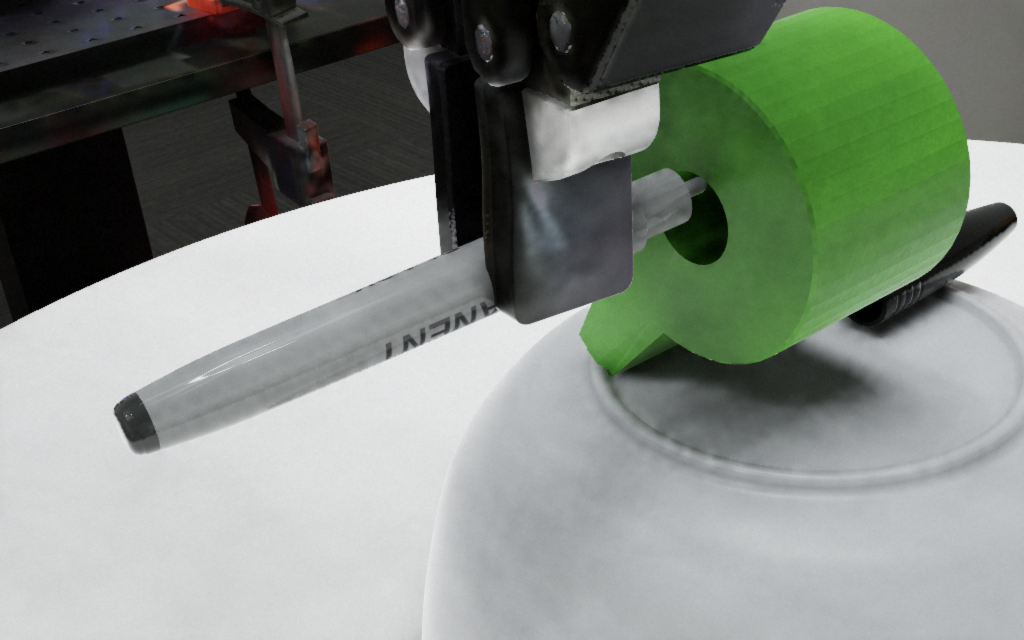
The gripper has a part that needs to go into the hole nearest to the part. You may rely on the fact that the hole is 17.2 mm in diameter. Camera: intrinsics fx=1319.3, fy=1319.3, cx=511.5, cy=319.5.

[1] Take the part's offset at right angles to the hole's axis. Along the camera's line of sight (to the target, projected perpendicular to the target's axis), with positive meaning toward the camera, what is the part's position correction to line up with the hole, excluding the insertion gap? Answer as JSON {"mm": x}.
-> {"mm": -7.7}
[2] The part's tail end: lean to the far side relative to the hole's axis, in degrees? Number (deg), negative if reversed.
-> +8
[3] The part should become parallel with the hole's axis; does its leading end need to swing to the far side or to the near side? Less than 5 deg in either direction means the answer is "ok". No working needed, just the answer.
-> Far side
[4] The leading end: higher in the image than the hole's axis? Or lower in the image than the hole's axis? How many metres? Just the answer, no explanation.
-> Higher, 0.0047 m
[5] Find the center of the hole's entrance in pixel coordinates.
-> (691, 218)
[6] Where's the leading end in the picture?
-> (705, 182)
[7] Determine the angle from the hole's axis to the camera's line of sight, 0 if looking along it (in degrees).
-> 50 deg
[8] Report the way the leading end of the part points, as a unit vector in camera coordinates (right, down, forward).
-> [0.84, -0.38, 0.39]
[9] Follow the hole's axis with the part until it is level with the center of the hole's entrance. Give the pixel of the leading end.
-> (708, 180)
